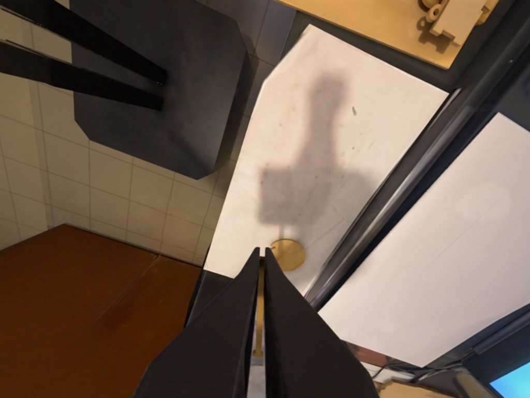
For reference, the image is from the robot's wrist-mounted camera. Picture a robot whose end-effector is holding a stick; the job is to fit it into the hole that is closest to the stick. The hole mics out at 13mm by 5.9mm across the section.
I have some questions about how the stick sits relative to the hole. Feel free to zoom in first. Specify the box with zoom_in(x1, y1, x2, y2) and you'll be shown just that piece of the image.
zoom_in(210, 298, 310, 398)
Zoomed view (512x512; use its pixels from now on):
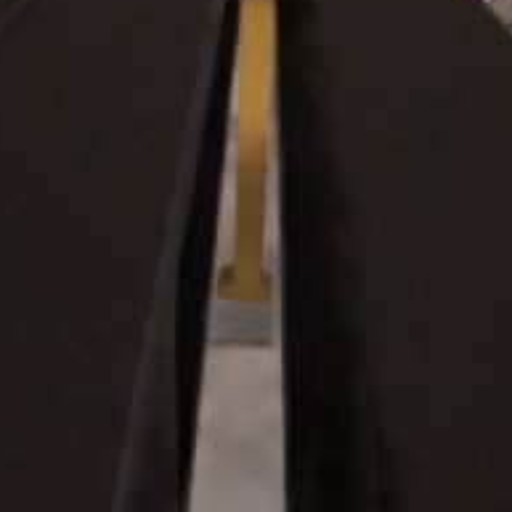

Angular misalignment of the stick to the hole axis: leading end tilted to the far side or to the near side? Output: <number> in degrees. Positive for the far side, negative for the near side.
0

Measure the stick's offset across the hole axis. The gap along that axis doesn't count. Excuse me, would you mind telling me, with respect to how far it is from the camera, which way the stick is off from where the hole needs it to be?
Too near the camera

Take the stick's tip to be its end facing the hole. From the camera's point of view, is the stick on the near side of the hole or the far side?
The near side.

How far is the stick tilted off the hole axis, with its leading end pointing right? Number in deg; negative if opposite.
1

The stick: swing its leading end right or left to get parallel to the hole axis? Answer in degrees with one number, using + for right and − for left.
-1
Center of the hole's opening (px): [240, 325]
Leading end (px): [245, 292]
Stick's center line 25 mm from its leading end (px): [248, 207]
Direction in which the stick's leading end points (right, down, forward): [-0.04, 0.93, 0.36]
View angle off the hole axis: 23 deg
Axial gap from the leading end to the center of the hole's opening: 21.3 mm
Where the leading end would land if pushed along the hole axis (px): [241, 356]
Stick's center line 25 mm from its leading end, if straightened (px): [250, 207]
